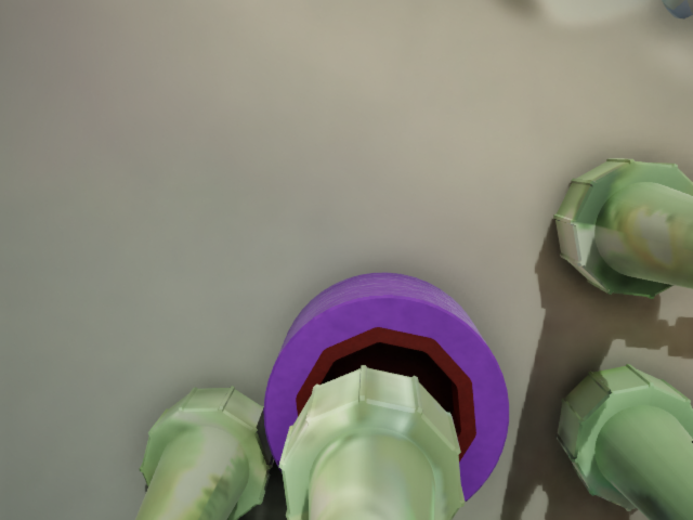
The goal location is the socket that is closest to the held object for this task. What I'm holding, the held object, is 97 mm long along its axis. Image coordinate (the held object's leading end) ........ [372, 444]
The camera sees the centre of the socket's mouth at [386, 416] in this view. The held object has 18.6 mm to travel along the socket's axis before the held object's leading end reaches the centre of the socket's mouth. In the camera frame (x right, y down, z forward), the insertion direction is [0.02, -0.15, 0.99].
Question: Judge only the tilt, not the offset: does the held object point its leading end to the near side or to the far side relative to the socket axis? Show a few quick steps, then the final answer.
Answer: If it were straight, the held object would be seen about 23° from end-on
It's seen about 26° from end-on
Its back end leans 26 - 23 = 3° to the far side, so its leading end points to the near side
Final answer: Near side

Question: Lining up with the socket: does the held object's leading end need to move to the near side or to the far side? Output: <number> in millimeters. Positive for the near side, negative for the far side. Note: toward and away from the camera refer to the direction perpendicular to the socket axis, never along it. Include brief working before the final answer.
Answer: Leading end at [372, 444], socket at [386, 416]
Gap along the axis ≈ 18.6 mm
Pushed straight in, it lands at [371, 409]
Its miss has a component of 7.7 px to the near side
Scale that way ≈ 4.4 px/mm
Offset = 7.7 / 4.4 = 1.8 mm
Final answer: -1.8

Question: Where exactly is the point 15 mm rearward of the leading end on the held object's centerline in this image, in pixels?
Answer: [372, 484]

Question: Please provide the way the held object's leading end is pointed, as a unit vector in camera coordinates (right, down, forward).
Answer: [0.04, -0.20, 0.98]

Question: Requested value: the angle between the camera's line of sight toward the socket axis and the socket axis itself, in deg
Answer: 21

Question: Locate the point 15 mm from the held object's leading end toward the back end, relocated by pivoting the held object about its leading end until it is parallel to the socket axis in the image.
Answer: [373, 480]
